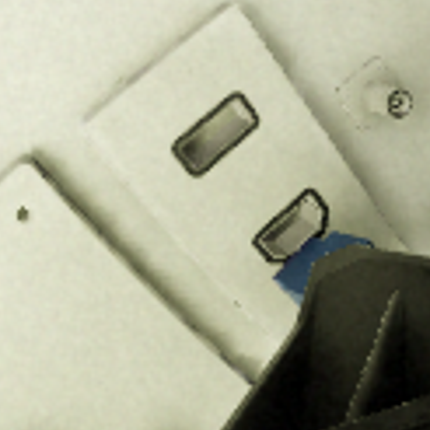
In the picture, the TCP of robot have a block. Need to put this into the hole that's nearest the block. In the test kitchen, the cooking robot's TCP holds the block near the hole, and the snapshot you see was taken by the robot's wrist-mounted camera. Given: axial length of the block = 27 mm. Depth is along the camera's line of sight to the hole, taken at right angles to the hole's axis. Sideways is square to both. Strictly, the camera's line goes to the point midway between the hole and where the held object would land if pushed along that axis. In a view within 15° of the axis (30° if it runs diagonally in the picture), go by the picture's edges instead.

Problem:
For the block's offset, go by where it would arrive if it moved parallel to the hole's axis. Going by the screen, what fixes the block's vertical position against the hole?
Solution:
Bring it higher
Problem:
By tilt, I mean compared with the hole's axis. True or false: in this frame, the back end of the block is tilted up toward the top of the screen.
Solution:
True
